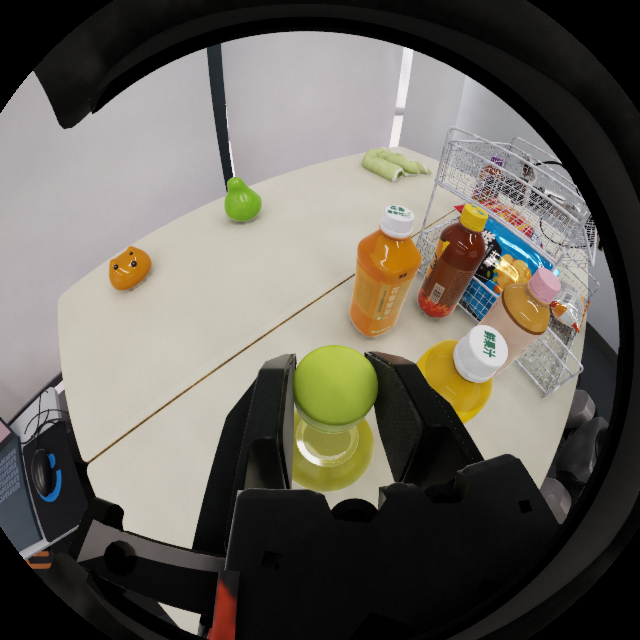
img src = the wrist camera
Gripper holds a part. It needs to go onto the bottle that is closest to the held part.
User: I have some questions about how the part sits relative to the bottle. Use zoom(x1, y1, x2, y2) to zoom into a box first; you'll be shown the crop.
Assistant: zoom(240, 340, 410, 510)
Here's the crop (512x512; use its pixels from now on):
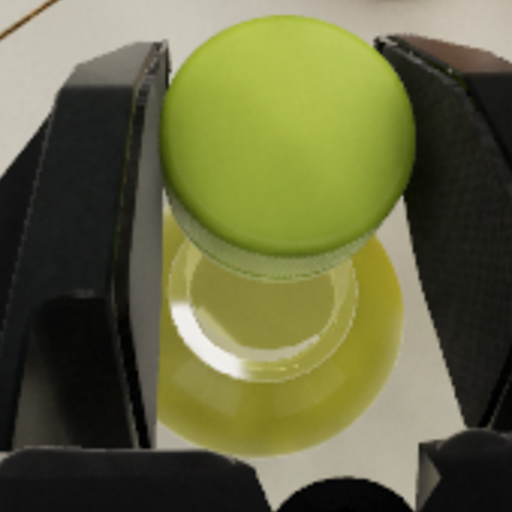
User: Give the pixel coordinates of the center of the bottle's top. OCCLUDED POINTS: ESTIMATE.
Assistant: (267, 270)
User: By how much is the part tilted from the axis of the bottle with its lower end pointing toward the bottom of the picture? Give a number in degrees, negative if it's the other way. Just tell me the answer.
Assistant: -3.1
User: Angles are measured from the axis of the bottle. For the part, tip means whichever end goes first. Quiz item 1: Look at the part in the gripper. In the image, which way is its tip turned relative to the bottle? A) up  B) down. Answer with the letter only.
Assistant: A
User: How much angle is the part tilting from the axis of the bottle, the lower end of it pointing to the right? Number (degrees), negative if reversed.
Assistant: -0.9
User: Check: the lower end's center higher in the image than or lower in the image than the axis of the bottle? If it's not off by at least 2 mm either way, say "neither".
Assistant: higher
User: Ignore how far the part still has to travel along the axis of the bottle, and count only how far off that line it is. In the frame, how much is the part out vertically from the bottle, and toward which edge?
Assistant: 9 mm, toward the top edge
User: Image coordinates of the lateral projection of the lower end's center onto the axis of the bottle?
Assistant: (274, 240)
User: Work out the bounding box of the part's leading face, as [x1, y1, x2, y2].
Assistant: [164, 69, 388, 282]
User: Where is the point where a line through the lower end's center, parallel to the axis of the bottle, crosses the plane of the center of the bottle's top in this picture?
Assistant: (271, 211)
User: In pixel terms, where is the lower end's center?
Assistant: (277, 172)
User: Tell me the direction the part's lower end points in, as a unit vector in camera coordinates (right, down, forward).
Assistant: [-0.03, 0.54, 0.84]
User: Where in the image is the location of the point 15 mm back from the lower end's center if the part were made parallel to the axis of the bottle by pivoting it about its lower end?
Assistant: (284, 128)
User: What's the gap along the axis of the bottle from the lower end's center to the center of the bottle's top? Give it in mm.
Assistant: Unclear from nearly end-on: probably 11 to 24 mm. A look from the side would help.
